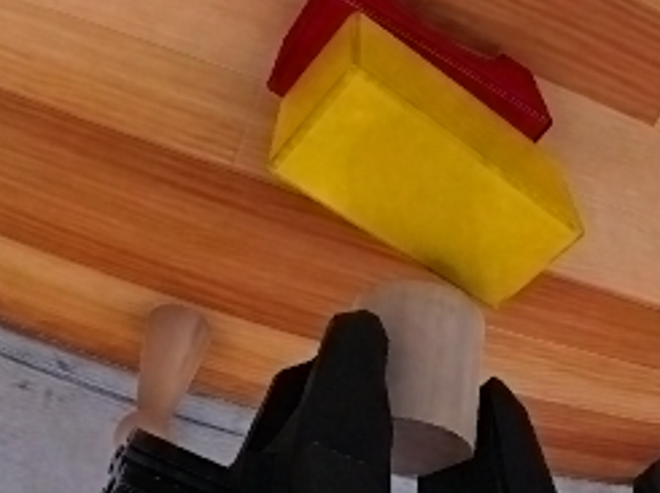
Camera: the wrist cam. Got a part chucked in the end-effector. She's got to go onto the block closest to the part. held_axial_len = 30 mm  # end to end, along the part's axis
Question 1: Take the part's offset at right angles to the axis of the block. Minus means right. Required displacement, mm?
-4.9 mm

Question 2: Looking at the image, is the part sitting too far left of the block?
Yes

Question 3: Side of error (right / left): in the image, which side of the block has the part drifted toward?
Left

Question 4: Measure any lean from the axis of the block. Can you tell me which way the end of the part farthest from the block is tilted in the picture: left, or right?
Left

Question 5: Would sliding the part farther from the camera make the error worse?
Yes

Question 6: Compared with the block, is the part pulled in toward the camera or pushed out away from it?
Pushed out

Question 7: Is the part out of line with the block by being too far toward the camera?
No

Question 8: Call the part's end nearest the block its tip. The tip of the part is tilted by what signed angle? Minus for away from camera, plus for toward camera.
+10.2°

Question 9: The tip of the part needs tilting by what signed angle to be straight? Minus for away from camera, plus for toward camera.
-10.2°
